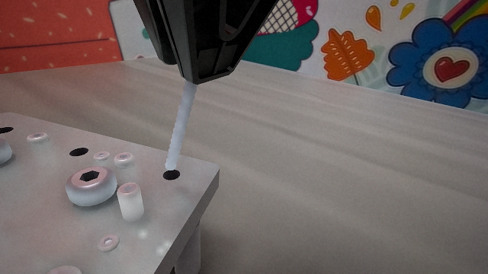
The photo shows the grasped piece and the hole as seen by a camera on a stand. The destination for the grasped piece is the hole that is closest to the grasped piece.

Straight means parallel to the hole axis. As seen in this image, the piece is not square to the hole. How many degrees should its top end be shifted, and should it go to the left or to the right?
14 degrees, to the left
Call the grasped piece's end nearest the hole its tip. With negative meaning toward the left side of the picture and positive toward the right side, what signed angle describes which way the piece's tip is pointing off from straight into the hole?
-14°
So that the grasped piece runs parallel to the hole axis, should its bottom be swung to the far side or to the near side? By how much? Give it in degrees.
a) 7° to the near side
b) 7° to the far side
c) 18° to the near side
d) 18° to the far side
a
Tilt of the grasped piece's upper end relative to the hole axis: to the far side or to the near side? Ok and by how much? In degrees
7° to the near side
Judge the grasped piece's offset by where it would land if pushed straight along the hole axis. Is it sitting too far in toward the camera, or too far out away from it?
Too far in toward the camera
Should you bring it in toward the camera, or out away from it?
Out away from it
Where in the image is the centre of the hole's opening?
(171, 174)
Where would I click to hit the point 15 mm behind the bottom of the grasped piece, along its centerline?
(180, 128)
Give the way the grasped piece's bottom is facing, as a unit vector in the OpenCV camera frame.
[-0.35, 0.80, 0.50]
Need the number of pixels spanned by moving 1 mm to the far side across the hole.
1.7
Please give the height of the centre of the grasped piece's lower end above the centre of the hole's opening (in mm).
8.3
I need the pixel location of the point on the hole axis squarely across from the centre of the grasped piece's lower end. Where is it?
(169, 155)
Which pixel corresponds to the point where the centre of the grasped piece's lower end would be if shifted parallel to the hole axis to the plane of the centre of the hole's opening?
(172, 187)
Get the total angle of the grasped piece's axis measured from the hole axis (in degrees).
15
